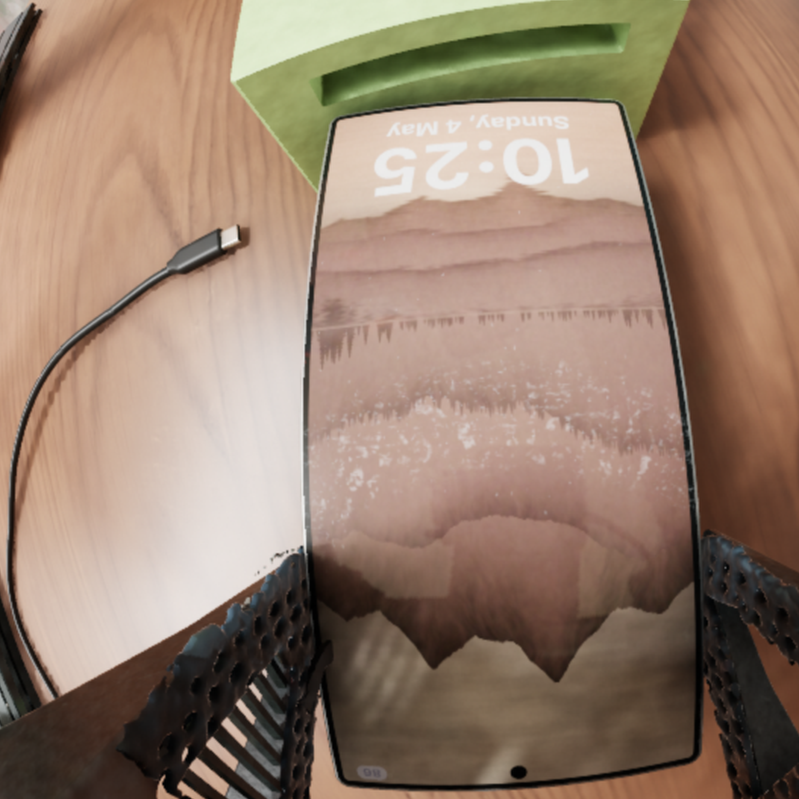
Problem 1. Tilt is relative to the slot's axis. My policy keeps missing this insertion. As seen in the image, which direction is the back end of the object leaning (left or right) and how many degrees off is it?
Left, 9 degrees
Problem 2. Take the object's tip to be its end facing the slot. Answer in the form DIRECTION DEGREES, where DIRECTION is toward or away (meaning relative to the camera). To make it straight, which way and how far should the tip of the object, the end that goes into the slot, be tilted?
toward 8
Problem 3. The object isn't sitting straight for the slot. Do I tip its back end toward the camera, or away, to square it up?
Away
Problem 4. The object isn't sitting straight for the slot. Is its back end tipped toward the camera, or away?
Toward
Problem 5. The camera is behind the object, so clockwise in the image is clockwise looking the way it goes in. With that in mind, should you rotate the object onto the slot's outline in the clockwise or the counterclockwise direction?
Rotate it in the counterclockwise direction.
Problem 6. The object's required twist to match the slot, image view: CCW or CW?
CCW
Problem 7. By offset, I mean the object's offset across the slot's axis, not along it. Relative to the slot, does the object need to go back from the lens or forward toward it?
Forward toward the lens, 14 mm.
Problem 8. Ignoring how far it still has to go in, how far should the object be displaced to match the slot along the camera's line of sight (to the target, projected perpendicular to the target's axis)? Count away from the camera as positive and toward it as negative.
-14 mm
